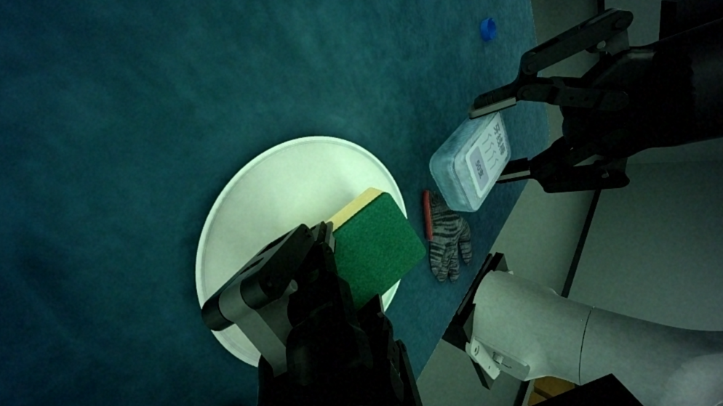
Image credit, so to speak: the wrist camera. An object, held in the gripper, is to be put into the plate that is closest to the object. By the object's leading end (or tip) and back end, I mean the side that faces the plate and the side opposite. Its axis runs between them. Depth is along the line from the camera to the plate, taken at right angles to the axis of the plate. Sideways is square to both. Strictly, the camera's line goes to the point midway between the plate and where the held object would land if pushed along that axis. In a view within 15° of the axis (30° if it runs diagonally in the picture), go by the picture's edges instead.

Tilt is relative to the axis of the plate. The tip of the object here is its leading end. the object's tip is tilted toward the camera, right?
no
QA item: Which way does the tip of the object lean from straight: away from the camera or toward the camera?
The tip leans 13° away from the camera.
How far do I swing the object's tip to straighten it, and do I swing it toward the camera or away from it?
13°, toward the camera
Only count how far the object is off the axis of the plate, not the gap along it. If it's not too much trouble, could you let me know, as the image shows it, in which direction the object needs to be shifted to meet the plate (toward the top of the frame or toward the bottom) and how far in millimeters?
Toward the bottom of the frame, 1.9 mm
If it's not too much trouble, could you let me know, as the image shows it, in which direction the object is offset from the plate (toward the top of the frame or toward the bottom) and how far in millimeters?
Toward the top of the frame, 1.9 mm
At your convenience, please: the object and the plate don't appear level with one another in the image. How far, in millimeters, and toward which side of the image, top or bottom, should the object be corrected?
Toward the bottom, 1.9 mm
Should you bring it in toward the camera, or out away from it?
Out away from it
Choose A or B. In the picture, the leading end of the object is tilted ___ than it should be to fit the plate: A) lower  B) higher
B
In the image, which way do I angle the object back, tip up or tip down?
Tip down
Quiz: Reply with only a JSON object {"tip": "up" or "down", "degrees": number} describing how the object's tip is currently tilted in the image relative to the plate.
{"tip": "up", "degrees": 12}
